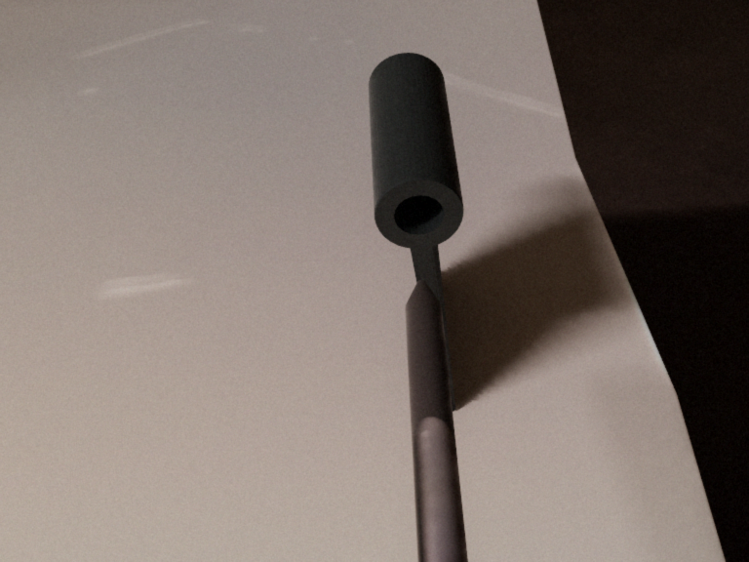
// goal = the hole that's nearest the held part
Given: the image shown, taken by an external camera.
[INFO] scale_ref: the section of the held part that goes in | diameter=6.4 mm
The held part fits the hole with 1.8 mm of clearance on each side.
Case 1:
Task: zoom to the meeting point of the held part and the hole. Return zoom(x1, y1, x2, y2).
zoom(210, 120, 550, 460)
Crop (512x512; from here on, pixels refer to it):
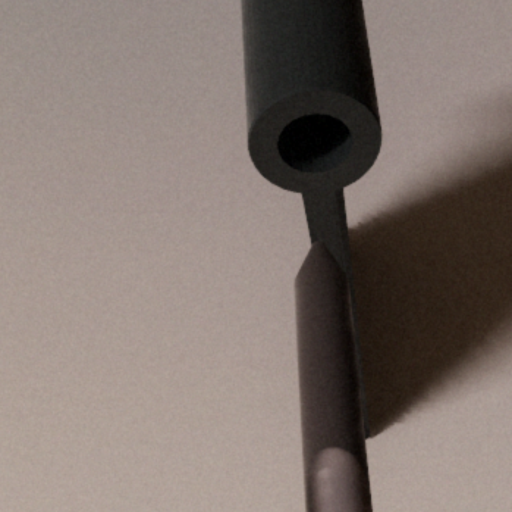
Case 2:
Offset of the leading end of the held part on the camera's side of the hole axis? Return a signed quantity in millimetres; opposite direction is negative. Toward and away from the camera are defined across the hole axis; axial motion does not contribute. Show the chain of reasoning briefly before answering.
Leading end at [318, 246], hole at [315, 143]
Gap along the axis ≈ 24.5 mm
Pushed straight in, it lands at [306, 120]
Its miss has a component of 23.8 px toward the camera
Scale that way ≈ 5.83 px/mm
Offset = 23.8 / 5.83 = 4.1 mm
Answer: 4.1
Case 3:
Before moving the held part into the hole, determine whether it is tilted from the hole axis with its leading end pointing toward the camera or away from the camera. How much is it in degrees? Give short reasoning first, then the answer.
If it were straight, the held part would be seen about 43° from end-on
It's seen about 35° from end-on
Its back end leans 43 - 35 = 8° toward the camera, so its leading end points away from the camera
Answer: away, 8 deg
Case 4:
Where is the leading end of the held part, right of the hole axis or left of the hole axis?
left
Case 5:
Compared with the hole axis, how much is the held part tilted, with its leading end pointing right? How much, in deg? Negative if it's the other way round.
0
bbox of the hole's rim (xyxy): [277, 113, 352, 172]
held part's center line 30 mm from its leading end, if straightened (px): [336, 438]
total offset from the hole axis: 4.2 mm
